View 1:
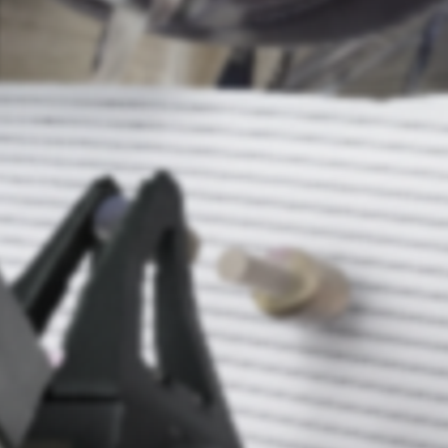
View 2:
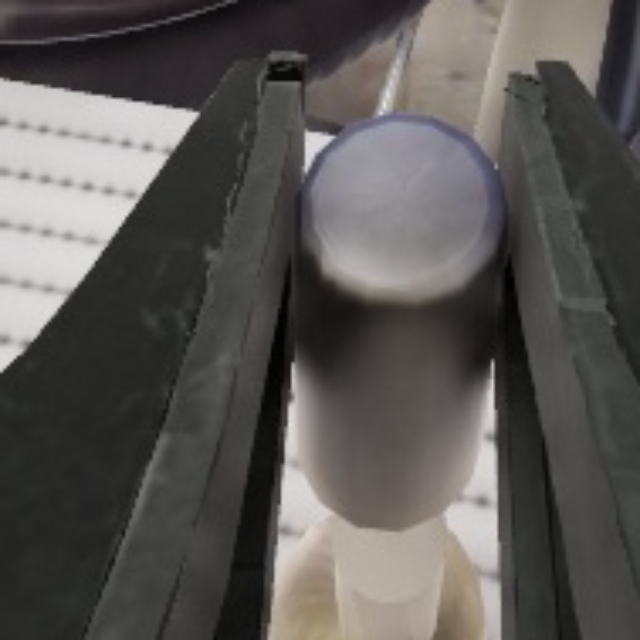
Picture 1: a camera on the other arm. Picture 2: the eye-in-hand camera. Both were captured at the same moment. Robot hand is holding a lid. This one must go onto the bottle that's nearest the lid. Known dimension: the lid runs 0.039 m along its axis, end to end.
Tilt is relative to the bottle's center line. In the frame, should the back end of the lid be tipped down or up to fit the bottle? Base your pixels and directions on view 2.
down
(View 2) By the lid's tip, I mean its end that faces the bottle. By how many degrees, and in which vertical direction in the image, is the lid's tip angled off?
4° down
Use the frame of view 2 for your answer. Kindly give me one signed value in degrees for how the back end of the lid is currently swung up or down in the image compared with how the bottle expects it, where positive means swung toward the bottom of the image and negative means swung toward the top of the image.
-4°
